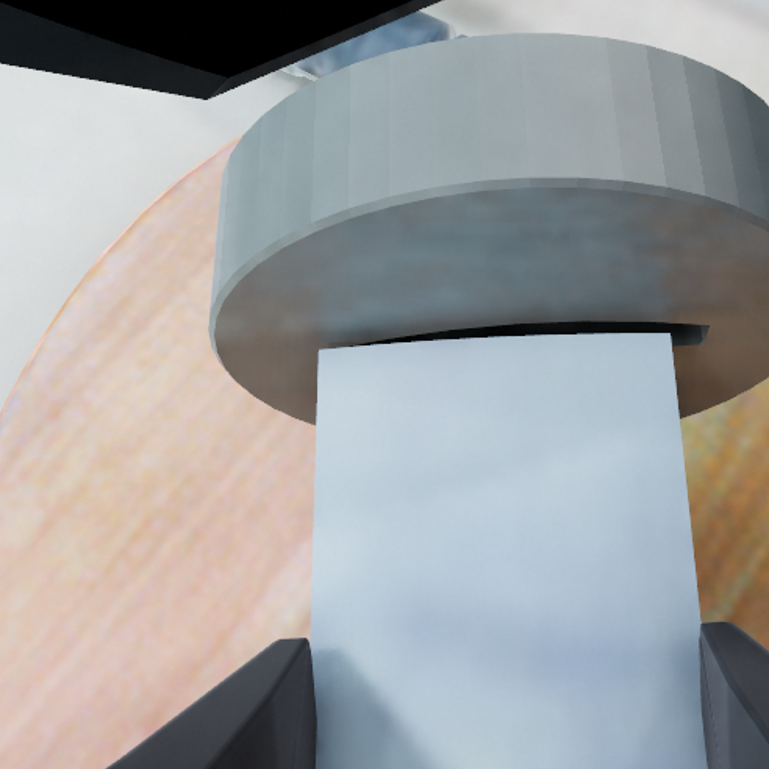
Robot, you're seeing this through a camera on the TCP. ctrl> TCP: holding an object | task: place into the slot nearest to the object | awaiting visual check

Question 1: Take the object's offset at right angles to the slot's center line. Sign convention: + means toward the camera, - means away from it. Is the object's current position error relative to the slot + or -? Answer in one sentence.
The error is +.

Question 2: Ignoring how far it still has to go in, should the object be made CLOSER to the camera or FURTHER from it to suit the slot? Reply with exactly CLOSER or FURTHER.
FURTHER

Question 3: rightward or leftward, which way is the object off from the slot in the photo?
leftward

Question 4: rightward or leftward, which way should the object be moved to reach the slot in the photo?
rightward

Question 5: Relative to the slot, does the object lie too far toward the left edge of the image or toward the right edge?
It lies too far toward the left edge.

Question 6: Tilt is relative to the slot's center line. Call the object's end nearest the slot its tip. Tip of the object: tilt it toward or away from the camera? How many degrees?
Away, 9°

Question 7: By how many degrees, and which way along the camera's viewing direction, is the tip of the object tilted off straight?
9° toward the camera

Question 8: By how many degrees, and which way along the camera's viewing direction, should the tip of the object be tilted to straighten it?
9° away from the camera
